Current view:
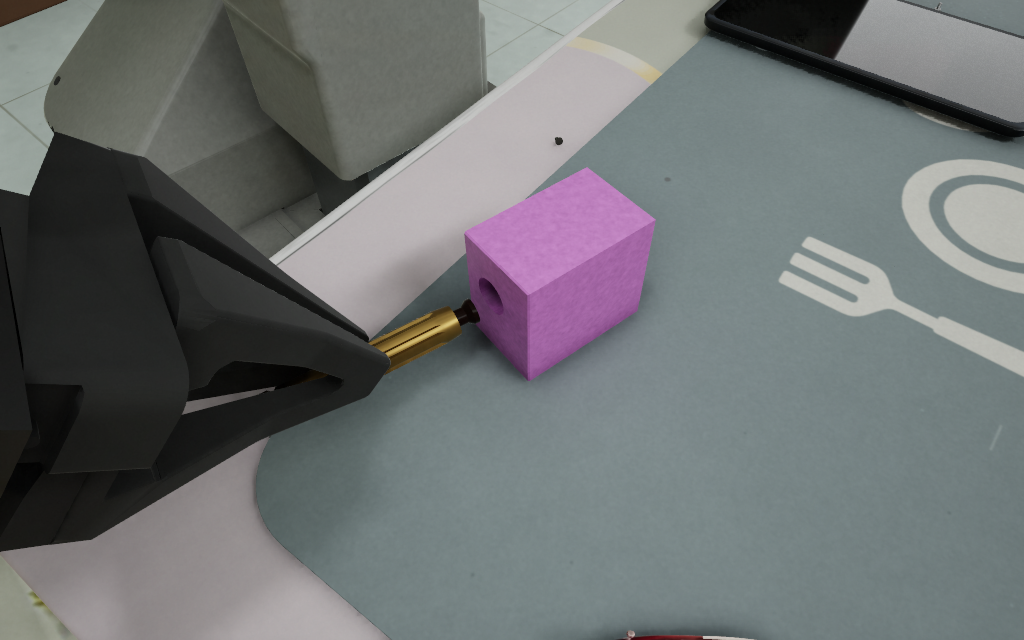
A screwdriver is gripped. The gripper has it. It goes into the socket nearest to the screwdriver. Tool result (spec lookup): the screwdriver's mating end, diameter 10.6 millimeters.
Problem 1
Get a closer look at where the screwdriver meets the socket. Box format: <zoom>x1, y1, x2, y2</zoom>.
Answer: <zoom>370, 230, 530, 390</zoom>
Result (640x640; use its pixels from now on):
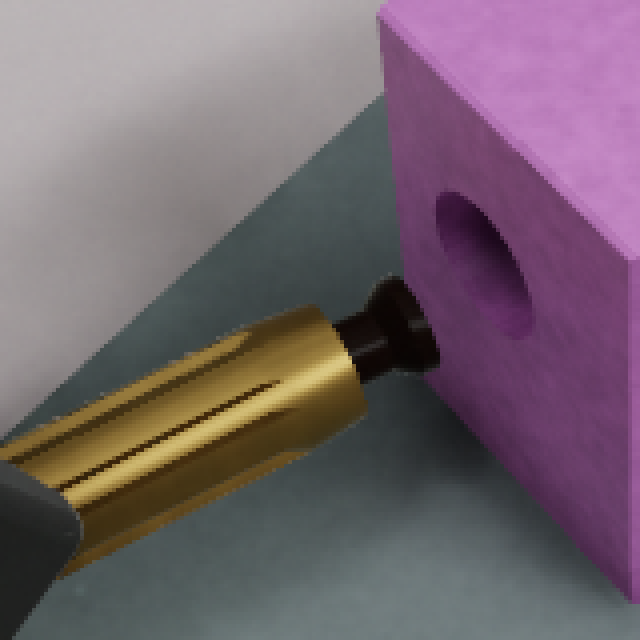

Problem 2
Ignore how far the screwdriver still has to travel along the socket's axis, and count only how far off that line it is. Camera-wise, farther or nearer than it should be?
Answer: Farther

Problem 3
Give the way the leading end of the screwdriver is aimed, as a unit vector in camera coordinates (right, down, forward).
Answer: [0.86, -0.44, 0.27]

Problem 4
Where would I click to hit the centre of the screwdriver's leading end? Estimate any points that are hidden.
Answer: [418, 319]

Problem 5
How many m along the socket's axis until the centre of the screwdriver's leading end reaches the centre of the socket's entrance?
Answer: 0.0061 m

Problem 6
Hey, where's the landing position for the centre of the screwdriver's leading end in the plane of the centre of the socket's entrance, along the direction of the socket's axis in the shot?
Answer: [483, 281]

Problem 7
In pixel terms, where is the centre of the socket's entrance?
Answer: [483, 265]

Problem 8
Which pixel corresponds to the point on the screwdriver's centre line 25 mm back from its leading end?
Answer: [119, 467]

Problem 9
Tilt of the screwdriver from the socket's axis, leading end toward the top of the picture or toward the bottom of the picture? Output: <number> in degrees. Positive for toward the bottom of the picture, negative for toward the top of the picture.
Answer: 3.7

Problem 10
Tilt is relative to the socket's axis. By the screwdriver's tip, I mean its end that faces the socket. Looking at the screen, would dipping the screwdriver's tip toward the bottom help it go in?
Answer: No

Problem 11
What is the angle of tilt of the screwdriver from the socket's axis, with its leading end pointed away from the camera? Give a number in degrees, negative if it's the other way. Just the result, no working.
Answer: -5.7
